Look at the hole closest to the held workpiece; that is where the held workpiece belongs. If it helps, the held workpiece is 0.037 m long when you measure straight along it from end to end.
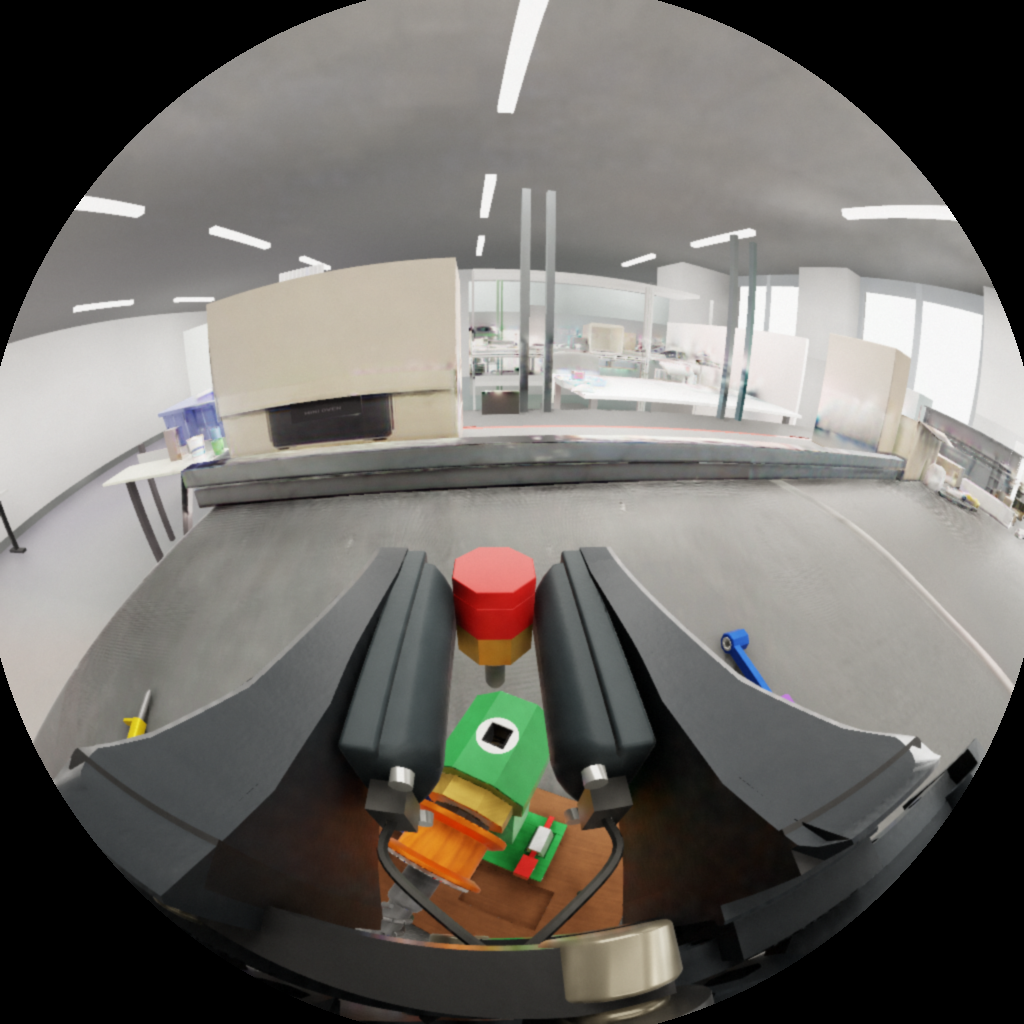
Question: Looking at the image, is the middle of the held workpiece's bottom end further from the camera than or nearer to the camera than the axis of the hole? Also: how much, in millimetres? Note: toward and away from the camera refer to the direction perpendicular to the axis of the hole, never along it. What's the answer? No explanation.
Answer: Further, 3 mm
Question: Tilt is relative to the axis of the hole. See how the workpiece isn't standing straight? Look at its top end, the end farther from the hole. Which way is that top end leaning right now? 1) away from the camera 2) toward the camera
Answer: 1
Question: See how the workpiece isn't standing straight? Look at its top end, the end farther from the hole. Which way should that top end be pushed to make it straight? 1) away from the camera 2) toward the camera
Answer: 2
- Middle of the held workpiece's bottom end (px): x=495, y=683
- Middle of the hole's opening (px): x=497, y=735
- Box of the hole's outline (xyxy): [482, 723, 512, 747]
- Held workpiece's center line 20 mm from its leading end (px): x=494, y=629
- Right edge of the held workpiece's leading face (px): x=504, y=683
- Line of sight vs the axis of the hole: 27 deg
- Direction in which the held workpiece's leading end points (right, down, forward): [-0.02, 0.90, 0.43]
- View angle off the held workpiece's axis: 37 deg
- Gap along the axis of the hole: 25 mm
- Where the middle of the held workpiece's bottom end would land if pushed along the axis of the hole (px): x=497, y=727
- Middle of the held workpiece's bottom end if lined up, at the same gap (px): x=495, y=692
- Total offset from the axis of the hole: 3 mm
